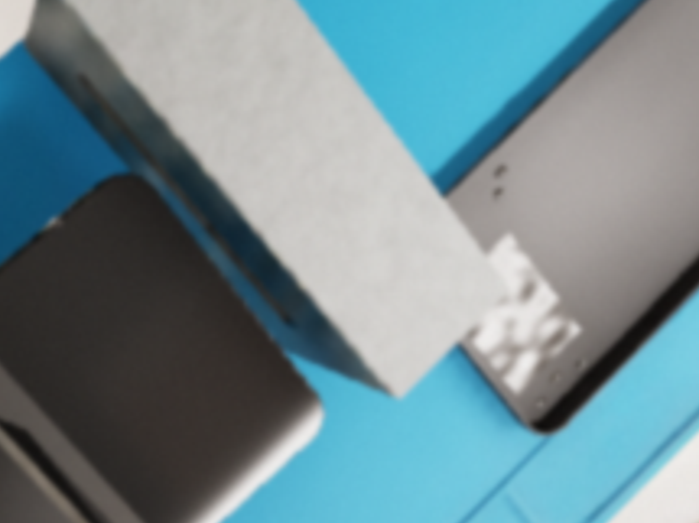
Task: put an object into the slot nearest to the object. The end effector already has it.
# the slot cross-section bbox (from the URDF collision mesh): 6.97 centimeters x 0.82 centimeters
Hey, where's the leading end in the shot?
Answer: (234,292)

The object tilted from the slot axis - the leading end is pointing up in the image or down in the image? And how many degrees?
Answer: down, 2°

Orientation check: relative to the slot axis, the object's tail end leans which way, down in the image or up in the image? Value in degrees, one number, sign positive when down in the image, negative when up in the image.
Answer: -2

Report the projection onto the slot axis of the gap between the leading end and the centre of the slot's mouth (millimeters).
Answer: 6.2 mm

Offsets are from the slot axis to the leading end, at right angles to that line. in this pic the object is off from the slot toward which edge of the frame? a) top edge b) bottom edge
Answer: b

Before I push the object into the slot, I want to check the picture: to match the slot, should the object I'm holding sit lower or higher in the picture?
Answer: higher

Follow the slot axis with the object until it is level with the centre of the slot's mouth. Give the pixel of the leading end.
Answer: (256,272)

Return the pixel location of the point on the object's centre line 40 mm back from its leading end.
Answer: (85,423)

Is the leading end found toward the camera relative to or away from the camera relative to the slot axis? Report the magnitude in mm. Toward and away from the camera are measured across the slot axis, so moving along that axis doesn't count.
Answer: Can't tell exactly from this view: somewhere between 7.0 mm toward and 7.0 mm away. I'd look again from closer, or from another side.

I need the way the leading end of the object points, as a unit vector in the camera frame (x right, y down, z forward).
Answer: [0.75, -0.65, 0.09]

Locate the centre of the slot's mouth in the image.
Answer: (191,208)

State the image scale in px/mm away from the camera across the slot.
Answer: 1.0

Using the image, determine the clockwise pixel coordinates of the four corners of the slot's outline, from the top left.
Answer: (81,71), (301,330), (287,325), (76,78)
